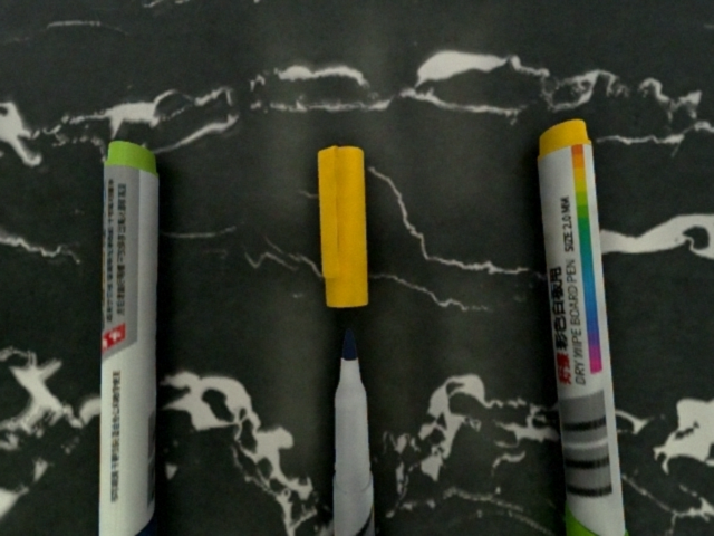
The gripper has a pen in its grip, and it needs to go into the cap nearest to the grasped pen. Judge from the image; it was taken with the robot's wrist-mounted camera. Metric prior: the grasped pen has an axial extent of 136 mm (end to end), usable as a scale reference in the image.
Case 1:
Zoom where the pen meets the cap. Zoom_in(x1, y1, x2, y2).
zoom_in(240, 260, 440, 460)
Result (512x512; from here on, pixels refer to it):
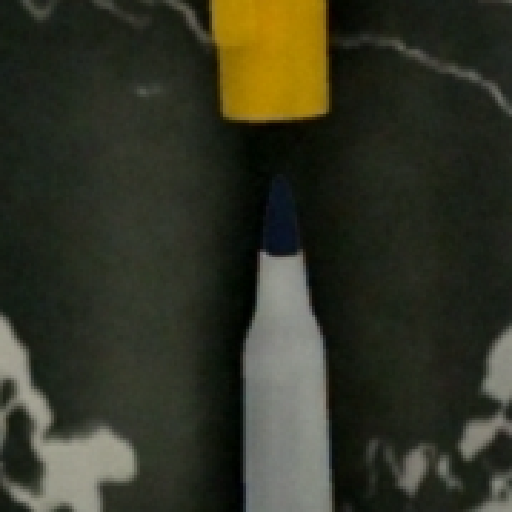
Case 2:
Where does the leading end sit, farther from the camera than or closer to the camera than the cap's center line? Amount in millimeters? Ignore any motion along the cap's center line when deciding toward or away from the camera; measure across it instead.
Hard to tell from this view: somewhere between 2.0 mm closer and 8.0 mm farther. I'd look again from closer, or from another side.
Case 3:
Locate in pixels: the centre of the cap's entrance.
[275, 113]
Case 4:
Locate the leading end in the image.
[279, 176]
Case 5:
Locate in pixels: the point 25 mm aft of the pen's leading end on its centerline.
[286, 430]
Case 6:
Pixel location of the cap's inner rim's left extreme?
[230, 115]
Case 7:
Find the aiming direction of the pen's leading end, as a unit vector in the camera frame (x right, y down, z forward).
[-0.03, -1.00, 0.05]
